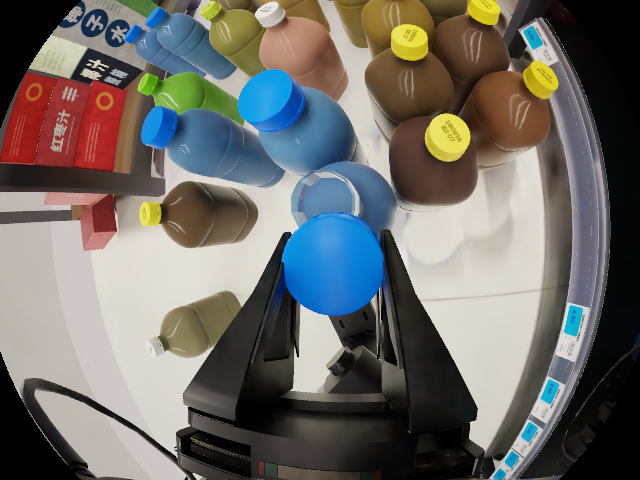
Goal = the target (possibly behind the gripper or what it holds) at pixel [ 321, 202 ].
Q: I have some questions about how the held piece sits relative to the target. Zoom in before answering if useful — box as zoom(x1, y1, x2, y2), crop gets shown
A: zoom(220, 120, 490, 390)
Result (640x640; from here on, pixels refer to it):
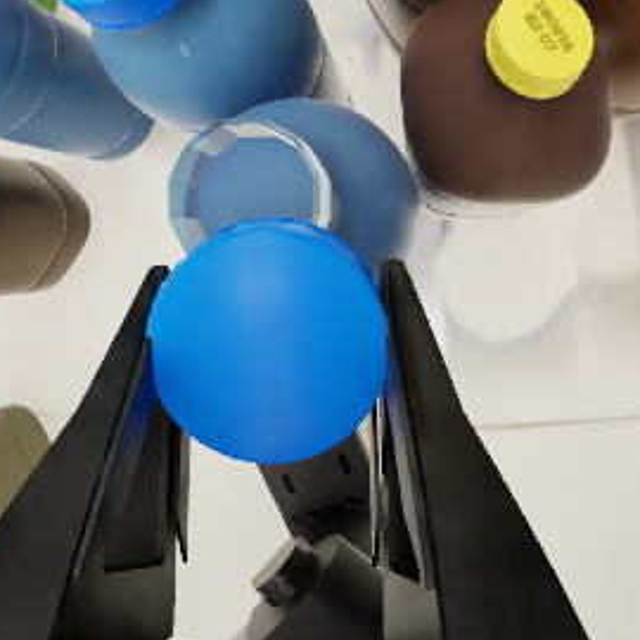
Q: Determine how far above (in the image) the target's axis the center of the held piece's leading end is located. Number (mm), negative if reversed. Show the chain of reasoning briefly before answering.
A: Leading end at [273, 328], target at [239, 196]
Gap along the axis ≈ 12.6 mm
Pushed straight on, it lands at [287, 319]
Its miss has a component of 127.4 px down in the image
Scale that way ≈ 4.58 px/mm
Offset = 127.4 / 4.58 = 27.8 mm
=> -27.8
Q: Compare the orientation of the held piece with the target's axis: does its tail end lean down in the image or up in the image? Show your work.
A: Leading end at [273, 328]
10 mm back along its center line: [269, 340]
If it were straight, that would be at [259, 336]
The difference has a component of 5.2 px down in the image
At about 5.54 px/mm, that's 5.2 / 5.54 = 0.9 mm
Its tail end leans asin(0.9 / 10) = 5° that way, so its leading end points up in the image
=> down
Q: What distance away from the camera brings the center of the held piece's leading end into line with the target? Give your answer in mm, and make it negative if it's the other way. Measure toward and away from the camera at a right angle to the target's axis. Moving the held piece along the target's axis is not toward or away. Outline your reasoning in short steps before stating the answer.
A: Leading end at [273, 328], target at [239, 196]
Gap along the axis ≈ 12.6 mm
Pushed straight on, it lands at [287, 319]
Its miss has a component of 37.4 px closer to the camera
Scale that way ≈ 4.41 px/mm
Offset = 37.4 / 4.41 = 8.5 mm
=> 8.5
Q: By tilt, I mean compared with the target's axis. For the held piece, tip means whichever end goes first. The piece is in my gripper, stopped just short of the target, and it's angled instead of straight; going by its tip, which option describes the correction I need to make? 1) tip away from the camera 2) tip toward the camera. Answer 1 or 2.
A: 2
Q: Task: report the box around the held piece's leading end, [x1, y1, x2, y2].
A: [165, 216, 384, 429]
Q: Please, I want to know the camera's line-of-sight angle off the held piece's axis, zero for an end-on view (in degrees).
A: 14°
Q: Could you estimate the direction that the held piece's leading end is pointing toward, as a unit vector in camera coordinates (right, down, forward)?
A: [0.14, -0.15, 0.98]
